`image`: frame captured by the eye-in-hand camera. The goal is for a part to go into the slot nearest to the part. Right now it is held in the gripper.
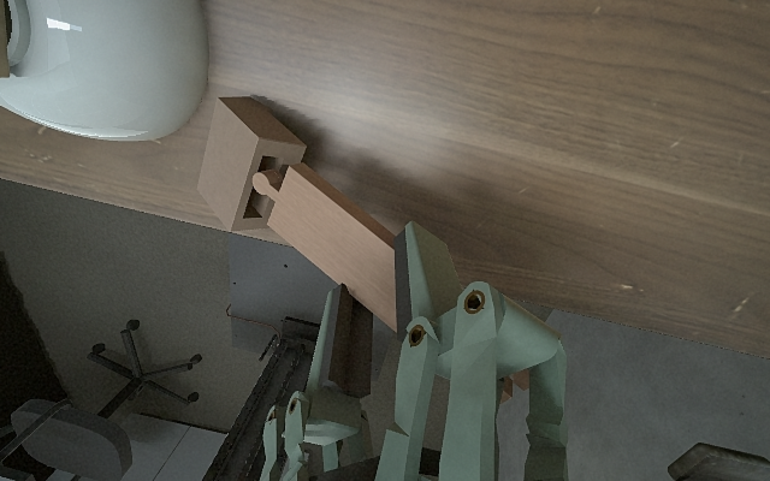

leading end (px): [260, 175]
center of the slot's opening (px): [262, 189]
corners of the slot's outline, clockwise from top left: [262, 155], [283, 158], [262, 217], [242, 218]
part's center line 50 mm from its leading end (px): [331, 233]
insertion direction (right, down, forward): [-0.67, -0.63, 0.38]
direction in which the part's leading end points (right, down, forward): [-0.78, -0.62, 0.10]
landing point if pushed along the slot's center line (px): [257, 172]
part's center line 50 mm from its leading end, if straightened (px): [315, 234]
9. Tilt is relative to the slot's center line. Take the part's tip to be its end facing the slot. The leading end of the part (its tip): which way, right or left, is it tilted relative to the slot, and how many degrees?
Left, 7°
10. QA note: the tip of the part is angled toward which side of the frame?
Left
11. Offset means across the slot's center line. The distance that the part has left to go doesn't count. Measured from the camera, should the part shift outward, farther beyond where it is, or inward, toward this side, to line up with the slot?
Outward
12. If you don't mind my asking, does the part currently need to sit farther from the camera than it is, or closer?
farther
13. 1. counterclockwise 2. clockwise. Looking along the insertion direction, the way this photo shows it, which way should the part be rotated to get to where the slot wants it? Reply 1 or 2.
2
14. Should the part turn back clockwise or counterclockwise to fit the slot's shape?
clockwise
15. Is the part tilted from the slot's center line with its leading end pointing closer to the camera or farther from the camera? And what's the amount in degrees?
closer, 16°
